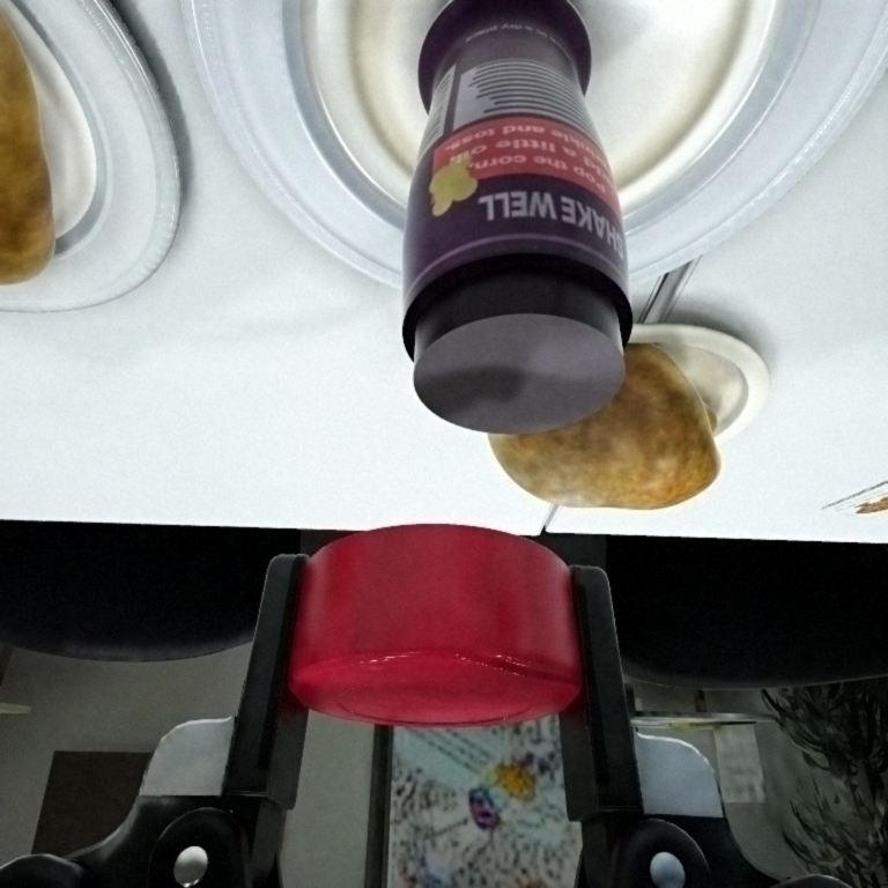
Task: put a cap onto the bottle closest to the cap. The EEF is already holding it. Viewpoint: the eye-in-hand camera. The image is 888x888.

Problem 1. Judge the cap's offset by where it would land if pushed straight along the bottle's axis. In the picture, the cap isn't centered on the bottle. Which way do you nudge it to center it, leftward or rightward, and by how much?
Rightward, 16 mm
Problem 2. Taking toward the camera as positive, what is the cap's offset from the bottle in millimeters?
-10 mm
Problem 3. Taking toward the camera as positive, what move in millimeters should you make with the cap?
10 mm
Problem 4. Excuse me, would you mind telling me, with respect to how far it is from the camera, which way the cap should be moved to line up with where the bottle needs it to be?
Nearer the camera
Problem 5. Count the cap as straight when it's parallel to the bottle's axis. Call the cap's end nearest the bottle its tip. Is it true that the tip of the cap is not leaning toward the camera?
Yes
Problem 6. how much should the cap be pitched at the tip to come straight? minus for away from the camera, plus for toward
+7°
